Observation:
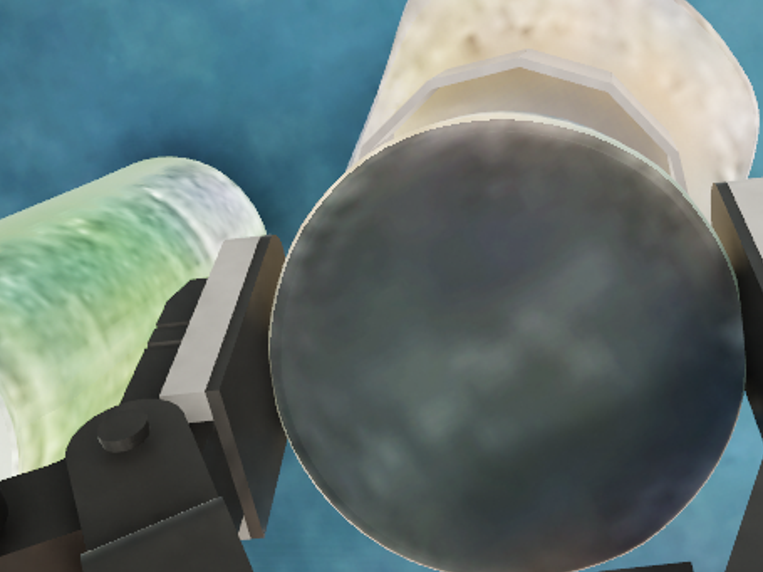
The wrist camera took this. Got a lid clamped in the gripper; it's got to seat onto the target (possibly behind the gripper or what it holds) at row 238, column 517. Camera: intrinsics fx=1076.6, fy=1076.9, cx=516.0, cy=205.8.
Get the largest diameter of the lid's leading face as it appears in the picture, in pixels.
407
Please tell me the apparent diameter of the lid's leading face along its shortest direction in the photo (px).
397
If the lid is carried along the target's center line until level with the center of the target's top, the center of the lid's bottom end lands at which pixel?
(512, 301)
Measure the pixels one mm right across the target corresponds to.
6.5
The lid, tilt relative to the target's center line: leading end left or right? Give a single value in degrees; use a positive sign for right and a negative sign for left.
-3
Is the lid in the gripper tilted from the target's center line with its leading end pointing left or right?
Left
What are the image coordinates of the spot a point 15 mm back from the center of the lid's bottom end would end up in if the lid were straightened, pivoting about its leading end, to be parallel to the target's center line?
(499, 348)
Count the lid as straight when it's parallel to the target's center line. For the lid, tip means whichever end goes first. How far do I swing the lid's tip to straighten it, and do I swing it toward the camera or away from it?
6°, toward the camera
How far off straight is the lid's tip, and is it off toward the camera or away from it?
6°, away from the camera
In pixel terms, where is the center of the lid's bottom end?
(508, 314)
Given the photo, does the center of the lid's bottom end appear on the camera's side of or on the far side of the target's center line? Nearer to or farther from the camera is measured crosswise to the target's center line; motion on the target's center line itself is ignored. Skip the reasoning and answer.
Far side
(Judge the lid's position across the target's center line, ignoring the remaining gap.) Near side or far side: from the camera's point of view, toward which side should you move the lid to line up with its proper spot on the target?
Near side
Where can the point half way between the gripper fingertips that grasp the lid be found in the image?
(501, 271)
